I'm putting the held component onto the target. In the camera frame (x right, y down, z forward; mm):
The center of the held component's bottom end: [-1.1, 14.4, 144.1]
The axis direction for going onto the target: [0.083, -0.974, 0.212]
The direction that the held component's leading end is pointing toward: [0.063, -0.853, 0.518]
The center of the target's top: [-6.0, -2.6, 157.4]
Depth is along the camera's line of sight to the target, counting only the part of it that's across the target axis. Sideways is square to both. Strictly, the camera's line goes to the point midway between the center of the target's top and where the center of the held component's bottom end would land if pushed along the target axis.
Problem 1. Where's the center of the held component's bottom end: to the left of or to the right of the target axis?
right
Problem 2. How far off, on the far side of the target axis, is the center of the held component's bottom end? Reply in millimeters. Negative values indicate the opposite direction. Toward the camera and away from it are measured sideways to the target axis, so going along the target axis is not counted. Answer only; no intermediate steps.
-9.6
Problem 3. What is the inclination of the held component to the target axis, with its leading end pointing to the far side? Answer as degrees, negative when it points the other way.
19
